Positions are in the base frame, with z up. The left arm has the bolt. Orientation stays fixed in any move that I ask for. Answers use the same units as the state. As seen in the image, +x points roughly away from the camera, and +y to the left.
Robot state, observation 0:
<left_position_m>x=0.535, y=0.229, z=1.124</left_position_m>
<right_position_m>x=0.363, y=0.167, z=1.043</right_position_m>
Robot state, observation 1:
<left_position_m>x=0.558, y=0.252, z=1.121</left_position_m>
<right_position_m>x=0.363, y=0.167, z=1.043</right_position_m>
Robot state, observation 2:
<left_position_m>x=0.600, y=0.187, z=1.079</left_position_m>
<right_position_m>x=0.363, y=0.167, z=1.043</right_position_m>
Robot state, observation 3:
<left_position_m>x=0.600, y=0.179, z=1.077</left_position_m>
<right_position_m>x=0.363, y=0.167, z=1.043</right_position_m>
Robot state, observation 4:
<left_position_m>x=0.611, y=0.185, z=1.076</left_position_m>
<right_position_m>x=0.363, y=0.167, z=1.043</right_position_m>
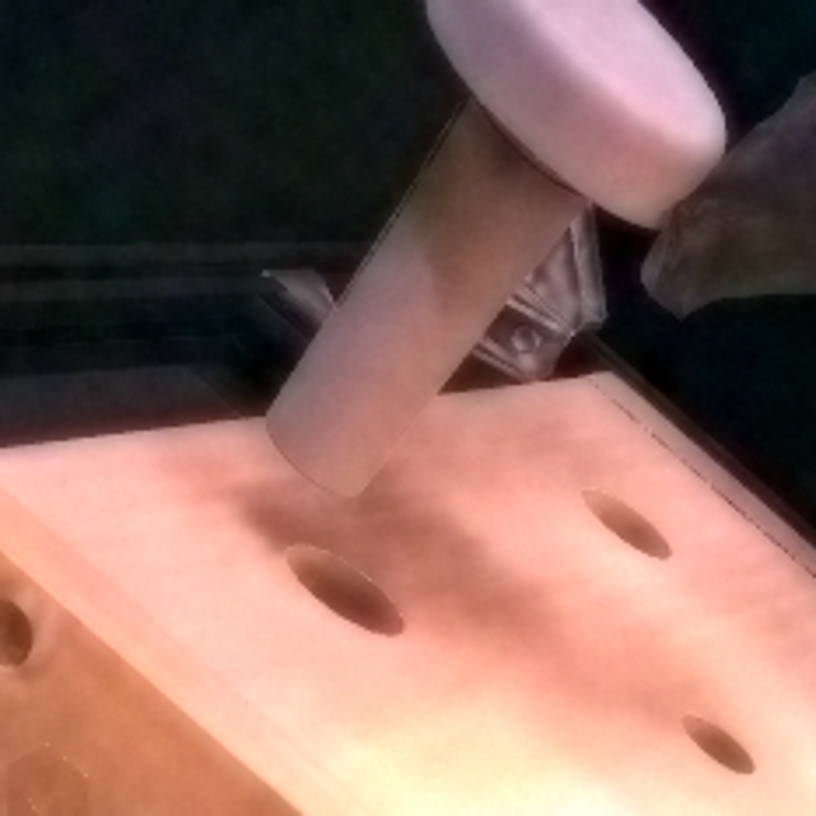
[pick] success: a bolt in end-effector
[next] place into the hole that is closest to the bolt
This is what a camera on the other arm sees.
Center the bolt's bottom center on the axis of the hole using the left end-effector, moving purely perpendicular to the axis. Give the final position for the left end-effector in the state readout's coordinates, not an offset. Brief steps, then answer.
Now at x=0.611, y=0.185, z=1.076
Move by x=-0.001, y=-0.011, z=0.000
x: 0.611 - 0.001 = 0.610
y: 0.185 - 0.011 = 0.174
z: 1.076 + 0.000 = 1.076
Answer: x=0.610, y=0.174, z=1.076

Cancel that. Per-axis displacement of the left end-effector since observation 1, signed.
x=0.053, y=-0.067, z=-0.045

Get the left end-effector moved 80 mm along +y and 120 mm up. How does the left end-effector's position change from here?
x=0.000, y=0.080, z=0.120
